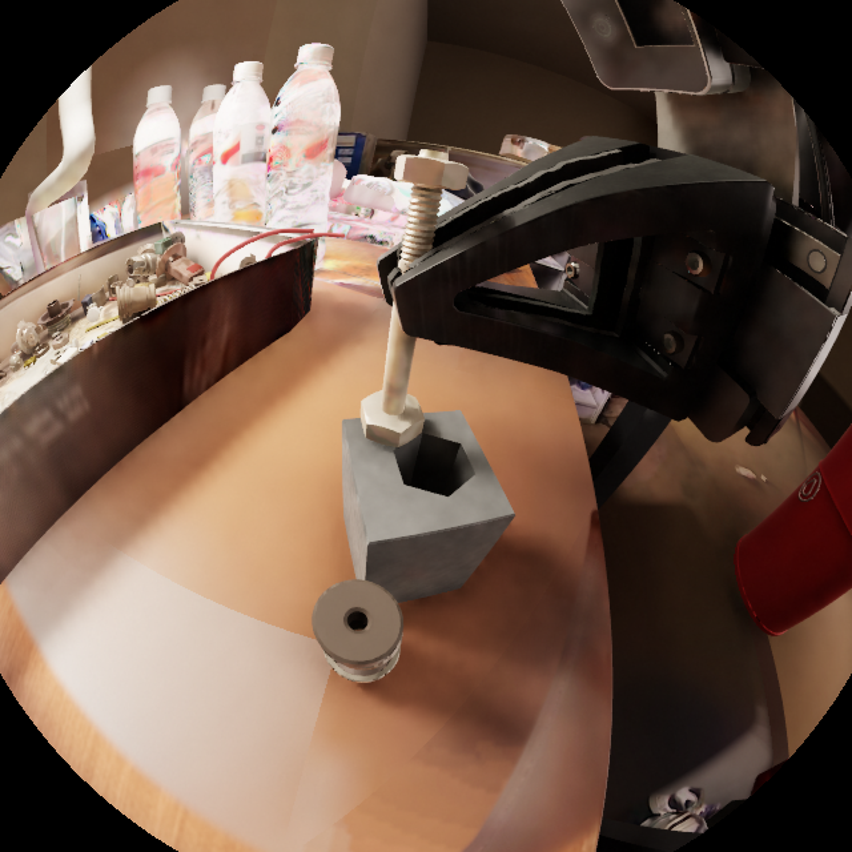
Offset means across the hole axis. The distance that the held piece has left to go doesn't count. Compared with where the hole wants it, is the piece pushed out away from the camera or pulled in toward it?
Pushed out

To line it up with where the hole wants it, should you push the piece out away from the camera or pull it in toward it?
Pull in

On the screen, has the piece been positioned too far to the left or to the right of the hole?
It has been positioned too far to the left.

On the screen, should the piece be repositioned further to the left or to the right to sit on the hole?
It should be repositioned further to the right.

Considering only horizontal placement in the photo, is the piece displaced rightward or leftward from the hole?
It's displaced leftward.
